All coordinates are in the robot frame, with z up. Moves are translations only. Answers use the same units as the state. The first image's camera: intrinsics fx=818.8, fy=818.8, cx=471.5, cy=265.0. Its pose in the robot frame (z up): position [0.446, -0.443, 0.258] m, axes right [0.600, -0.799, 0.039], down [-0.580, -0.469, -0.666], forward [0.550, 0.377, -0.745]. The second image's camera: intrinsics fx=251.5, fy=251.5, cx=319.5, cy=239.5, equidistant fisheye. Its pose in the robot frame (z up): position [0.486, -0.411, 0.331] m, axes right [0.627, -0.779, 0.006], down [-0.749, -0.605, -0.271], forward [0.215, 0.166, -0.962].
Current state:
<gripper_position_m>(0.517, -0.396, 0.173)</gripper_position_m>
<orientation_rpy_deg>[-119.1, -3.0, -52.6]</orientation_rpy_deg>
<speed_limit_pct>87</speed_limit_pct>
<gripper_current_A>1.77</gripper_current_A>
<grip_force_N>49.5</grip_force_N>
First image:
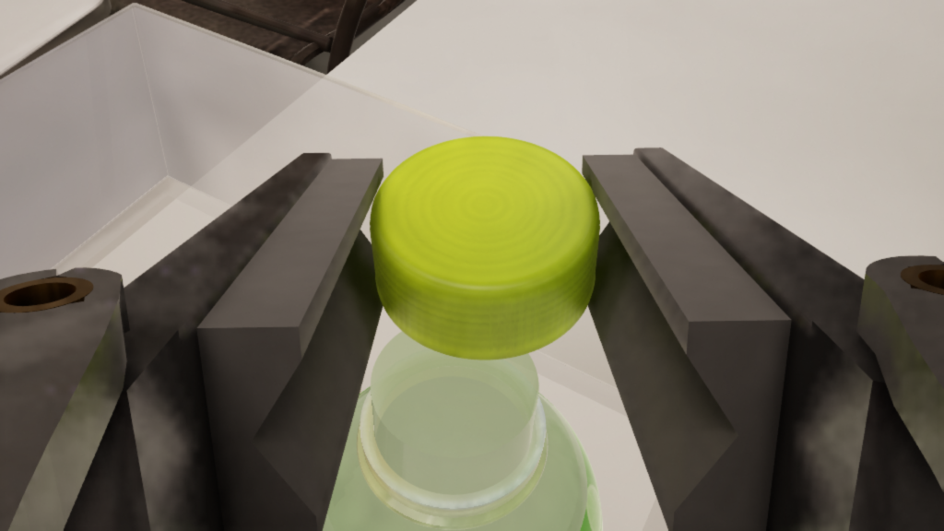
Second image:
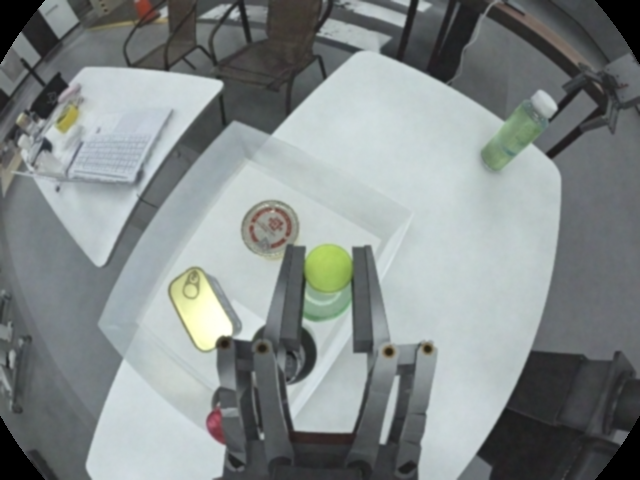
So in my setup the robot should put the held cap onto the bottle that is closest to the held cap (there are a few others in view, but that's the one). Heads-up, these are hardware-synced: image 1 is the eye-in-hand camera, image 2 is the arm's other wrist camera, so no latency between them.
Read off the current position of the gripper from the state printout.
(0.517, -0.396, 0.173)
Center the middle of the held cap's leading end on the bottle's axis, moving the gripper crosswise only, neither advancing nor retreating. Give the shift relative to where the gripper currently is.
(-0.007, -0.001, 0.000)
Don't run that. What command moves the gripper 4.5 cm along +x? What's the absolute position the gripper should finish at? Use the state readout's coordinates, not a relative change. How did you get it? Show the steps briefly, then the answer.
Now at (0.517, -0.396, 0.173)
Move by (0.045, 0.000, 0.000)
x: 0.517 + 0.045 = 0.562
y: -0.396 + 0.000 = -0.396
z: 0.173 + 0.000 = 0.173
Answer: (0.562, -0.396, 0.173)
